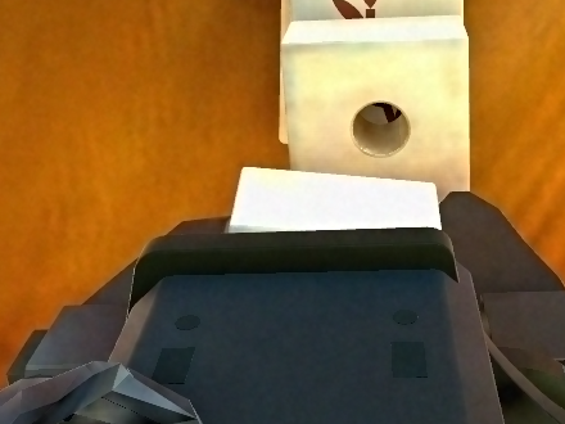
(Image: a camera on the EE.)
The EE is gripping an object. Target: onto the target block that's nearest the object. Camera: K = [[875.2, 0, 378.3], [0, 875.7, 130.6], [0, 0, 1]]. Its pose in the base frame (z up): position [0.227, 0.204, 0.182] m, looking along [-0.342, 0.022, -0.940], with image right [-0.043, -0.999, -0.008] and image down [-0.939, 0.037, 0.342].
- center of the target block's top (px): (377, 124)
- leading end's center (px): (331, 247)
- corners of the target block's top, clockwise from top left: (278, 42), (469, 35), (470, 201), (292, 207)
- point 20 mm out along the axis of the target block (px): (376, 171)
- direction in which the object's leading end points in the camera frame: [-0.02, -0.50, 0.86]
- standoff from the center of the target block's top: 7 mm
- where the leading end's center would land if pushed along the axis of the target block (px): (334, 229)
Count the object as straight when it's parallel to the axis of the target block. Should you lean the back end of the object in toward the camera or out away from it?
toward
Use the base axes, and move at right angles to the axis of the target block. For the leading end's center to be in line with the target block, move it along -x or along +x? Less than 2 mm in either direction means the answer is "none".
+x
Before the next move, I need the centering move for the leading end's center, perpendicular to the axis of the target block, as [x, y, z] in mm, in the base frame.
[18.8, -8.3, 0.0]
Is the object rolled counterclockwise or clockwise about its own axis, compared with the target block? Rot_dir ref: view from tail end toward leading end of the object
clockwise
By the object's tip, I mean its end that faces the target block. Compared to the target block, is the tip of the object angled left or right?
Left.
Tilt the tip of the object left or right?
Right
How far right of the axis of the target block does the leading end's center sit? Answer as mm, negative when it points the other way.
-6
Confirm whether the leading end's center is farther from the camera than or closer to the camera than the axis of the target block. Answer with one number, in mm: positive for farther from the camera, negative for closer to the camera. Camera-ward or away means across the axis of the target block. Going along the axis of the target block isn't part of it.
20
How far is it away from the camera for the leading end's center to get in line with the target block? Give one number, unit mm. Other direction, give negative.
-20
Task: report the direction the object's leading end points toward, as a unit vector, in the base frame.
[0.18, 0.02, -0.98]
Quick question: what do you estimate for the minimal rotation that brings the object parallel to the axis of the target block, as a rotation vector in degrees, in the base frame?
[-1, 10, 0]
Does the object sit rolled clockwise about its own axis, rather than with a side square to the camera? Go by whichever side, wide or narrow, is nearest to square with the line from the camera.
yes
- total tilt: 10°
